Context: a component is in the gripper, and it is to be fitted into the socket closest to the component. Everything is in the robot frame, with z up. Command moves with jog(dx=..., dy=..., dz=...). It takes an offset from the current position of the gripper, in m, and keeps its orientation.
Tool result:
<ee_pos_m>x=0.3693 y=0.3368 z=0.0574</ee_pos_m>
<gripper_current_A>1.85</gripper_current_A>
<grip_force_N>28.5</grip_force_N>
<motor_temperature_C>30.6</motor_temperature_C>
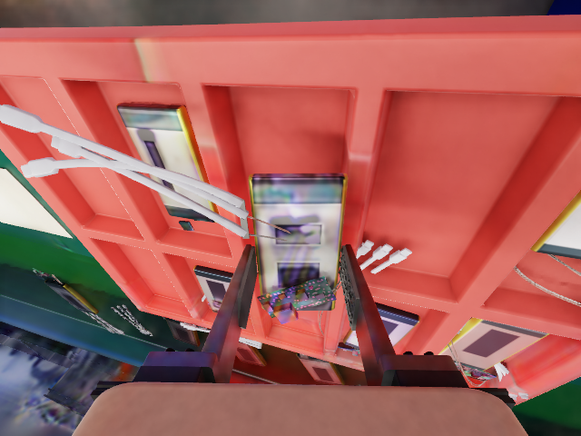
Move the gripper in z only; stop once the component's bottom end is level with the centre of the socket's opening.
jog(dx=0.0000, dy=0.0000, dz=-0.0268)

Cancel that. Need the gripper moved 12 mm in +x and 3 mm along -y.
jog(dx=0.0120, dy=-0.0030, dz=0.0000)
